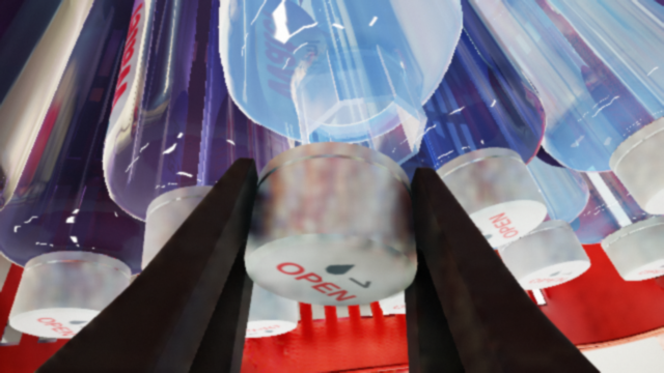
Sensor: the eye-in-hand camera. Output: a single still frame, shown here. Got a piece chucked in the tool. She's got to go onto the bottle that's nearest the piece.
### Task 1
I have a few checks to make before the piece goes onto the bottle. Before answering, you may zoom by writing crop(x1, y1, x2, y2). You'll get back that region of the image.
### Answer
crop(220, 10, 580, 370)
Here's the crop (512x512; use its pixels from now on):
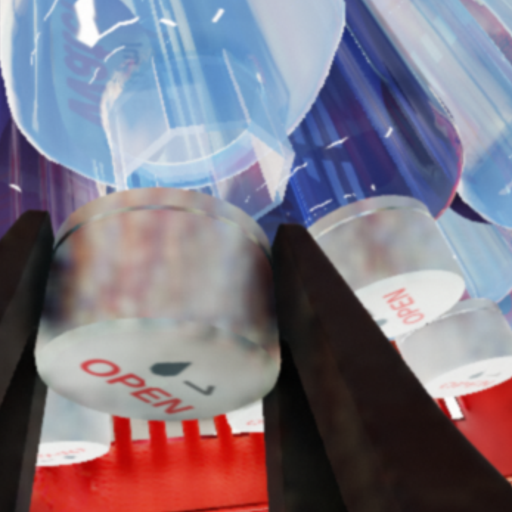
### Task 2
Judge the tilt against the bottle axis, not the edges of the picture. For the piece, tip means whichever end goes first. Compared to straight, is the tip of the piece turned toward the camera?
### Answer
No
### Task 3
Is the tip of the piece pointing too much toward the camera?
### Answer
No
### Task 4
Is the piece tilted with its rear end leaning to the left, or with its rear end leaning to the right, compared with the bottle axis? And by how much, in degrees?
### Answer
Left, 10°
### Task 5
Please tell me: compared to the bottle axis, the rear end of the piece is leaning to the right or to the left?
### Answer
Left
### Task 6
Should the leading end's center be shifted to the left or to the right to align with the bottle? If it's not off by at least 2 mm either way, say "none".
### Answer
Right
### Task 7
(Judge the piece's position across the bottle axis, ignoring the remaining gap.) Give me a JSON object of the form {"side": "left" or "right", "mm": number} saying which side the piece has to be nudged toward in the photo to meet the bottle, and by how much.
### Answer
{"side": "right", "mm": 8}
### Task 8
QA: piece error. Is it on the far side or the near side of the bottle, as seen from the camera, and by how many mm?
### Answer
Far side, 7 mm
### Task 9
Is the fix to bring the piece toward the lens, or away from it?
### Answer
Toward the lens, 7 mm.
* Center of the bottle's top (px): (204, 190)
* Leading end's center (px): (162, 259)
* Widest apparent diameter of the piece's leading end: 216 px
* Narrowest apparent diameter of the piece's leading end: 130 px
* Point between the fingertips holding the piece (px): (162, 242)
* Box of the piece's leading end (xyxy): [55, 184, 270, 314]
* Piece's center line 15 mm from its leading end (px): (157, 350)
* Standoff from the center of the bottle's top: 6 mm
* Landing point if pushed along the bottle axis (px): (156, 230)
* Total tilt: 11°
